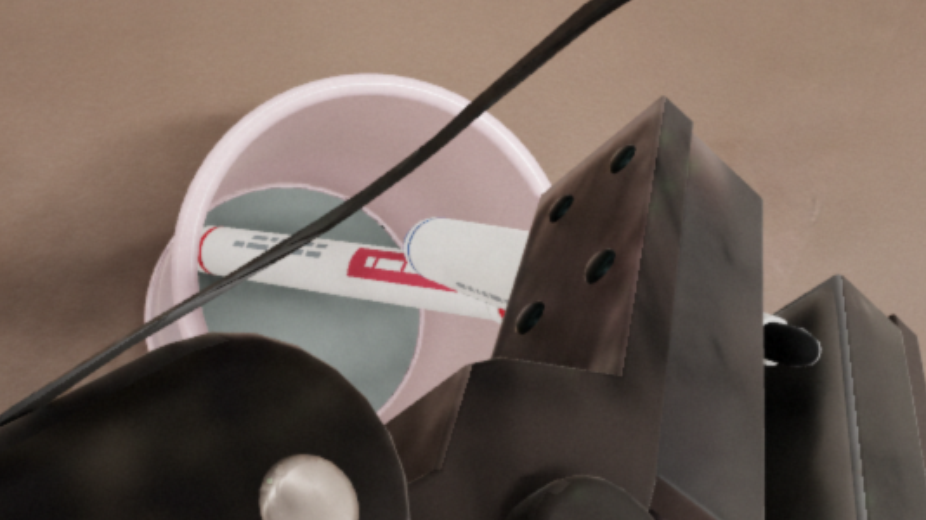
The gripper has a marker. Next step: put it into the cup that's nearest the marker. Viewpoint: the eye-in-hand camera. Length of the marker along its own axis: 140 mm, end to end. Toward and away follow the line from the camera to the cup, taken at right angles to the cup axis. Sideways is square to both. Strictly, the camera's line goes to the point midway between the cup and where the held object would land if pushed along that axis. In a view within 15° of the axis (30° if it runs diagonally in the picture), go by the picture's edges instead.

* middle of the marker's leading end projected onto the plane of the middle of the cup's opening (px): (426, 247)
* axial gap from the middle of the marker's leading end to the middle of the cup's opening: 1.4 mm
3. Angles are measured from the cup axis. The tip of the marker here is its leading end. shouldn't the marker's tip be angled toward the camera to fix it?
yes
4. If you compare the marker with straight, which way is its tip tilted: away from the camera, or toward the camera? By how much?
Away from the camera, 9.5 degrees
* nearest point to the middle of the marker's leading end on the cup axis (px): (398, 266)
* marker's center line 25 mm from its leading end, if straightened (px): (469, 226)
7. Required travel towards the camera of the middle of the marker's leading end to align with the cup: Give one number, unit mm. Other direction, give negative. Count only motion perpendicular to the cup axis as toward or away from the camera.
8.2
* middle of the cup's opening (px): (396, 267)
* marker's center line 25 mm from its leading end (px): (461, 255)
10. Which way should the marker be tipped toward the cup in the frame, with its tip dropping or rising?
dropping
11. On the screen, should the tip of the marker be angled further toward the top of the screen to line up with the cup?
No
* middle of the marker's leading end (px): (428, 246)
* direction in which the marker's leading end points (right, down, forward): [-0.45, -0.05, 0.89]
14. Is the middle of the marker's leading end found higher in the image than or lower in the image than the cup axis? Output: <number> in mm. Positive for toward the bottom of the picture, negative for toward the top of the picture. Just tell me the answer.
-1.2
